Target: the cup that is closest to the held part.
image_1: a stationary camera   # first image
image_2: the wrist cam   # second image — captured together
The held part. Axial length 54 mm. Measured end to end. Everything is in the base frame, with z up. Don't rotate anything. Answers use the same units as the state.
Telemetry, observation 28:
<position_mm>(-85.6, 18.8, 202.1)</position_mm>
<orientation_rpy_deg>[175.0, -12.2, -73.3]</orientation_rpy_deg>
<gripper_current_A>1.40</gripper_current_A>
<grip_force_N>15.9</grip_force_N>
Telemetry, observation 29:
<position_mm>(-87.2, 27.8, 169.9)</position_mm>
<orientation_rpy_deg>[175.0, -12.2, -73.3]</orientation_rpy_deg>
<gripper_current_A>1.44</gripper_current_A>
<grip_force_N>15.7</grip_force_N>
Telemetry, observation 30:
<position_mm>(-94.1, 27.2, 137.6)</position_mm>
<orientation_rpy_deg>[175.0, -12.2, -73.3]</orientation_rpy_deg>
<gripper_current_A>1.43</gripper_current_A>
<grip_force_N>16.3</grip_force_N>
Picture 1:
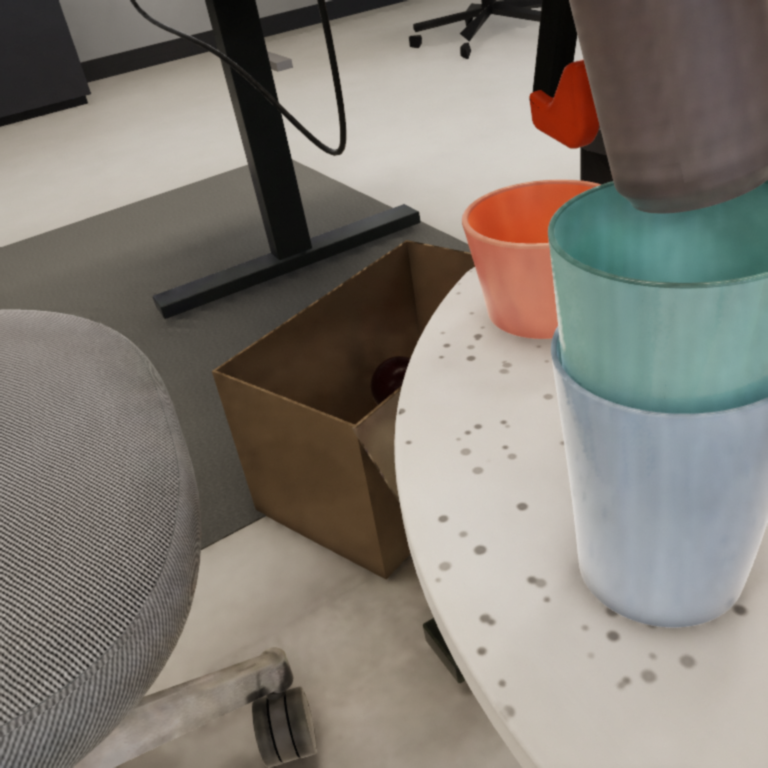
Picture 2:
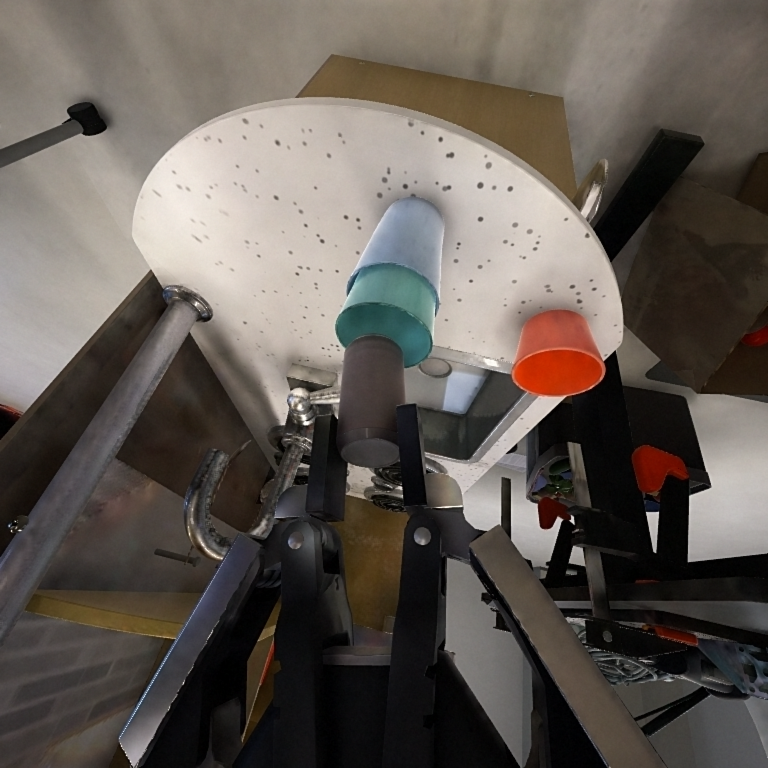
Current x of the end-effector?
-94.1 mm

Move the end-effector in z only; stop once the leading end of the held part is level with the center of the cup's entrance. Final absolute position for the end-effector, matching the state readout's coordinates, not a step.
(-94.1, 27.2, 129.7)

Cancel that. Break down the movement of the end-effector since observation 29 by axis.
(-6.9, -0.6, -32.3)

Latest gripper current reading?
1.43 A
